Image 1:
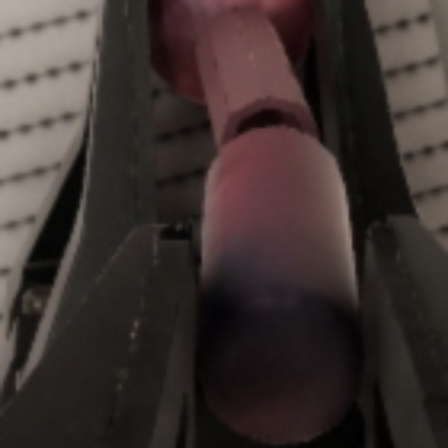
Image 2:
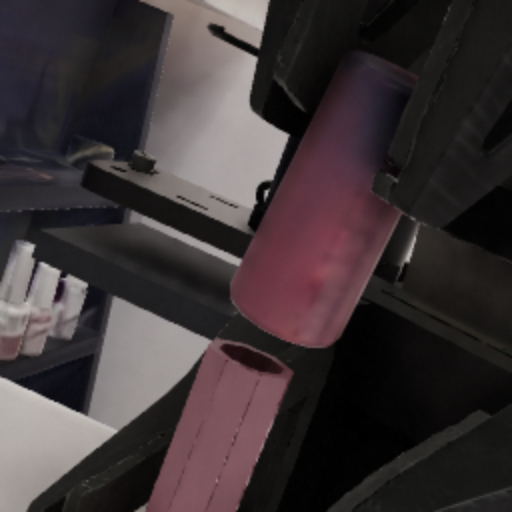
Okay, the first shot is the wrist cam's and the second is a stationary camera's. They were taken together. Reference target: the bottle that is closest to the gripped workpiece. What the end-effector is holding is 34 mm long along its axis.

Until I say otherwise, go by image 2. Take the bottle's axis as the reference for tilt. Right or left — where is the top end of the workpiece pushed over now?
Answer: It is pushed over to the right.
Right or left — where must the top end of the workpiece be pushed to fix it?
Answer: It must be pushed to the left.
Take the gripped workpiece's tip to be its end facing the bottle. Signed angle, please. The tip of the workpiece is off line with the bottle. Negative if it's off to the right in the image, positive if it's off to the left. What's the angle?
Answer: 5°
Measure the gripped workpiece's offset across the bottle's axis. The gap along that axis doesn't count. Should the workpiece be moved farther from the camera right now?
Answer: No
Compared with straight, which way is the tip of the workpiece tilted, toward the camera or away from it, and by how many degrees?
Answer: Away from the camera, 10°
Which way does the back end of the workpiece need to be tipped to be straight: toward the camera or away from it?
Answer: The back end needs to be tipped away from the camera.
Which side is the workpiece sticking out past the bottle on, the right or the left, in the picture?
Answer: right
